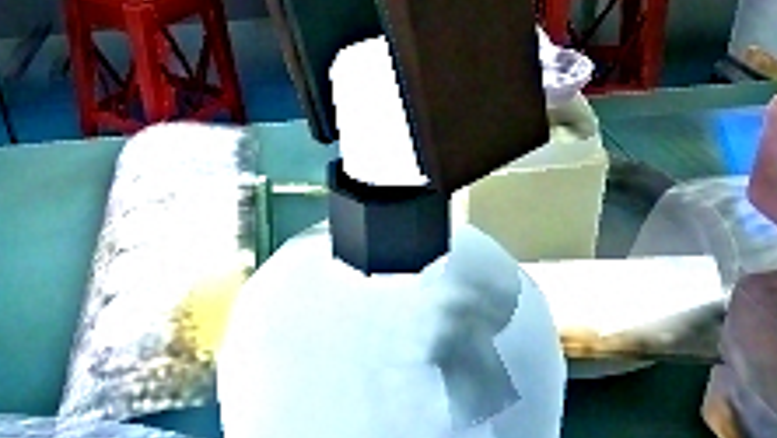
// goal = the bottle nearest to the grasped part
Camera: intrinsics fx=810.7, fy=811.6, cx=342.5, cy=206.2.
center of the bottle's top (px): (388, 172)
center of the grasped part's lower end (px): (424, 154)
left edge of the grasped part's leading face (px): (344, 165)
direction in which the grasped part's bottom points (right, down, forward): [0.16, 0.92, 0.36]
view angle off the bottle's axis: 60 degrees
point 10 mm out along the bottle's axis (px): (387, 122)
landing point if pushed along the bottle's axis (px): (424, 183)
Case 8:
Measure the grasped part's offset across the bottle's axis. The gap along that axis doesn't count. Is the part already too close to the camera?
Yes
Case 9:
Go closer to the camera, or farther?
Farther.
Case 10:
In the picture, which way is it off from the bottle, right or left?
right
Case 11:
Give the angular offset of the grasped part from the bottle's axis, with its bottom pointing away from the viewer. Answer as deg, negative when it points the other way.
-10
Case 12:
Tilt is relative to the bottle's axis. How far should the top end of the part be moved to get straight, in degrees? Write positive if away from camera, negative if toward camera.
-10°
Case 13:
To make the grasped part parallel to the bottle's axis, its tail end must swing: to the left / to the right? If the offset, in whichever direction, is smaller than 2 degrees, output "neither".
right
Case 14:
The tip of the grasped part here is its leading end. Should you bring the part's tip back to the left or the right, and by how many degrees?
The left, 7°
